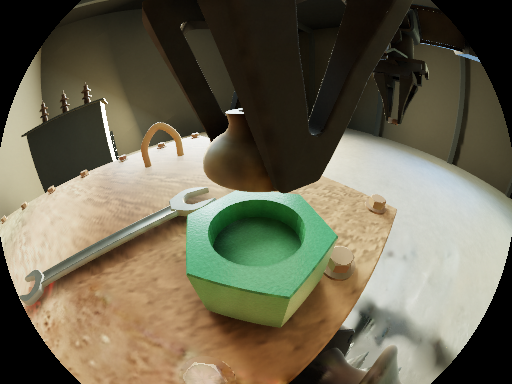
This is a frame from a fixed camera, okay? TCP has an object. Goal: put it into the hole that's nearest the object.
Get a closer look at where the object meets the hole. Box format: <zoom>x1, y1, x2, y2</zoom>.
<zoom>200, 150, 380, 330</zoom>
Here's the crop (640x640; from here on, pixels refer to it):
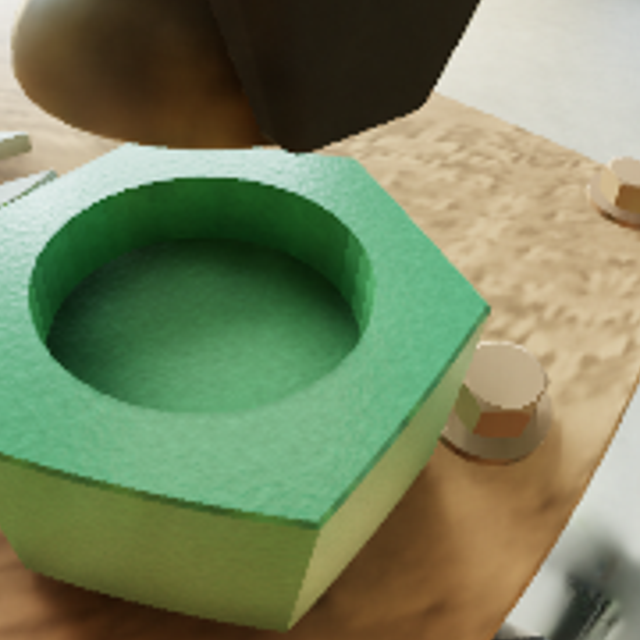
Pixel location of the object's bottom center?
(221, 52)
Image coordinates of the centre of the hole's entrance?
(201, 271)
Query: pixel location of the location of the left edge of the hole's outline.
(31, 271)
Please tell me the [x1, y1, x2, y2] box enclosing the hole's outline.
[28, 176, 376, 412]
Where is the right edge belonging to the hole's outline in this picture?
(372, 265)
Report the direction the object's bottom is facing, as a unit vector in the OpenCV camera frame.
[0.04, 0.85, 0.53]
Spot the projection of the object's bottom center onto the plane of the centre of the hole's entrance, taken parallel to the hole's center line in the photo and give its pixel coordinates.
(222, 268)
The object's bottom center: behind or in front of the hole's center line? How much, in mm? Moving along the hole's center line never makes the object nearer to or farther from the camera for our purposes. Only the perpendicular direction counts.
Behind, 0.6 mm
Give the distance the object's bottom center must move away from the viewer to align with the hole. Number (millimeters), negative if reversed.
-0.6
